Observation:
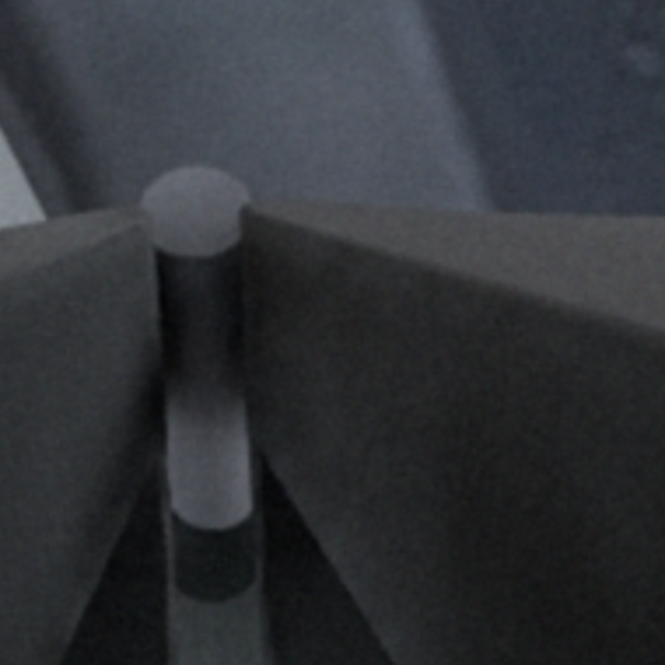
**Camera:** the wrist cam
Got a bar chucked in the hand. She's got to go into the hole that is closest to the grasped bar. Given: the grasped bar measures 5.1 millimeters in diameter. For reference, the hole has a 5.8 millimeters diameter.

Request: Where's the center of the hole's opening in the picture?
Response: [213, 554]
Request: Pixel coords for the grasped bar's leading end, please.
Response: [213, 487]
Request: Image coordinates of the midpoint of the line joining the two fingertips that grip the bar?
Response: [201, 334]
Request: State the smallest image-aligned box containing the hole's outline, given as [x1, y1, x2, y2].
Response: [162, 507, 264, 602]
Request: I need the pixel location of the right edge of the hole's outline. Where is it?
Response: [264, 549]
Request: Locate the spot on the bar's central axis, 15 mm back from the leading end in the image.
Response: [203, 345]
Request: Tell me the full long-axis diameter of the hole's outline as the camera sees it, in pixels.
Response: 102
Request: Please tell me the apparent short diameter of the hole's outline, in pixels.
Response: 94
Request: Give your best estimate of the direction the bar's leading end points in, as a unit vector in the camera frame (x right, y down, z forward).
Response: [0.05, 0.61, 0.79]
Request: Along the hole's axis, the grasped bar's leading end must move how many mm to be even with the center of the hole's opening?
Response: 4.8 mm
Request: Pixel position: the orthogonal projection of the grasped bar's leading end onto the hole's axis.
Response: [209, 516]
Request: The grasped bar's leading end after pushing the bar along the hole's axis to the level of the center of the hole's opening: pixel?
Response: [217, 526]
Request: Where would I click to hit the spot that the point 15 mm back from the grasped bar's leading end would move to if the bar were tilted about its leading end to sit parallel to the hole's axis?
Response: [200, 350]
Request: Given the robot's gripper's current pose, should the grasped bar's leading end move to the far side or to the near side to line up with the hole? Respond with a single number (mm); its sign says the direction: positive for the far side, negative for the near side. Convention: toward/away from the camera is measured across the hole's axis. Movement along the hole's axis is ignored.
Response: -1.7
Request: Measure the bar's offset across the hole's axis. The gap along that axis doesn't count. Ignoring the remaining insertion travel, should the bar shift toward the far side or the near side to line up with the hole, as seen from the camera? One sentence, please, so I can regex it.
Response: It should shift toward the near side.
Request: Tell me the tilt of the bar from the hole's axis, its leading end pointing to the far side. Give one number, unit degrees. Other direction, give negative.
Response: -1
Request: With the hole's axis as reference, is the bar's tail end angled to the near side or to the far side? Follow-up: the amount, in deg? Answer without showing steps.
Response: 1 deg to the far side
